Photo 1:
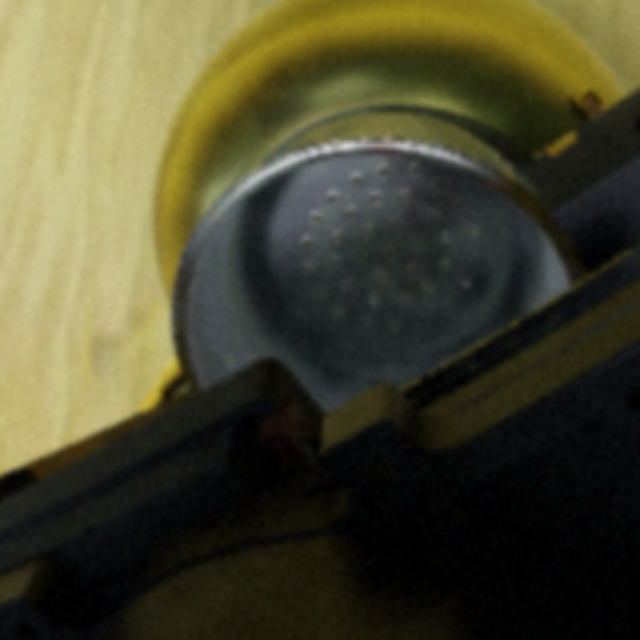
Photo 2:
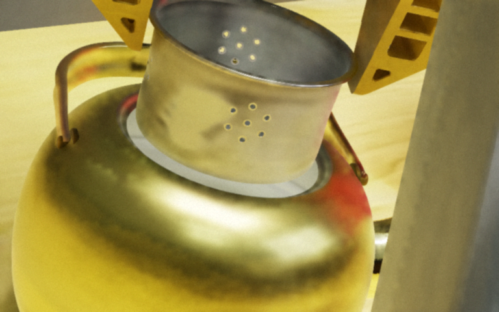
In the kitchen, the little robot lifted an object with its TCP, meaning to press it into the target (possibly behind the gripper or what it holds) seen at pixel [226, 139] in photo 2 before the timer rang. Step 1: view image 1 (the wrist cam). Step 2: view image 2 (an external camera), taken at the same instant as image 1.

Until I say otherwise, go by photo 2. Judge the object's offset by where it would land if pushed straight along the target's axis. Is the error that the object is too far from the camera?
No

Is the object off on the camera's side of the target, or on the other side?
the camera's side

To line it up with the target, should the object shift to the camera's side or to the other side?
the other side

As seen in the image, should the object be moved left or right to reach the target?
Right

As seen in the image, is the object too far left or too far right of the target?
Too far left
